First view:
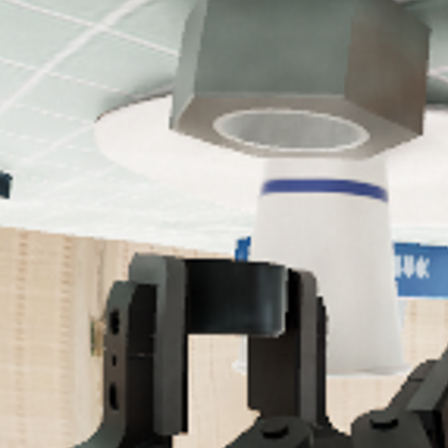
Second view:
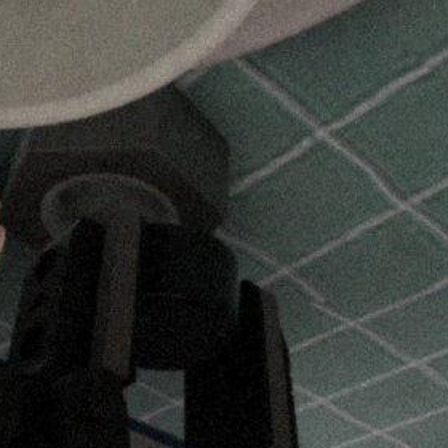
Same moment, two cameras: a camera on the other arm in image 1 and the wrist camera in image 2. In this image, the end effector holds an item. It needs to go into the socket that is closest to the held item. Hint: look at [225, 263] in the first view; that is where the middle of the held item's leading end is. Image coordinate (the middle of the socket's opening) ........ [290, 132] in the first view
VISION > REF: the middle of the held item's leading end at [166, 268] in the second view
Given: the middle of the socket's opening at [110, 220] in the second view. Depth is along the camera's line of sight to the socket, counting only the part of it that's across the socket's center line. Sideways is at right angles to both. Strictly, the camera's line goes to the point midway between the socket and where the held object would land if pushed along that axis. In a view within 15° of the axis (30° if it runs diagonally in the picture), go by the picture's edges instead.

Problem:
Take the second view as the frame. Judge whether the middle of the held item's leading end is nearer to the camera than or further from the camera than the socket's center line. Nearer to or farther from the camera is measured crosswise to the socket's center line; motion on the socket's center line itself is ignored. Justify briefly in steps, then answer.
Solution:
The second view: leading end at [166, 268], socket at [110, 220]
The first view: leading end at [225, 263], socket at [290, 132]
Let g be the gap along the axis, d the offset away from the second view's camera, and s the offset to the right in the second view
s ≈ 14.2 mm
In the second view it looks 8.2 mm out along the axis: 0.78 g + 0.62 d - 0.03 s = 8.2
In the first view it looks 31.5 mm out along the axis: 0.97 g - 0.25 d = 31.5
Solving: g = 27.2 mm, d = -20.3 mm
So: nearer
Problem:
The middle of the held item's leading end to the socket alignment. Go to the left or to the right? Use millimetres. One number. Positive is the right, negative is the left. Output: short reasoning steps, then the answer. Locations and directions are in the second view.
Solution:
Leading end at [166, 268], socket at [110, 220]
Gap along the axis ≈ 27.3 mm
Pushed straight in, it lands at [175, 172]
Its miss has a component of 58.5 px to the right
Scale that way ≈ 4.13 px/mm
Offset = 58.5 / 4.13 = 14.2 mm
So: -14.2
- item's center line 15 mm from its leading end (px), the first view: [224, 327]
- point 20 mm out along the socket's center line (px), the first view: [284, 225]
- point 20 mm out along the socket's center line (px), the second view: [100, 286]
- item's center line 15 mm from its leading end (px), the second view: [161, 330]
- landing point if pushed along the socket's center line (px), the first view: [233, 149]
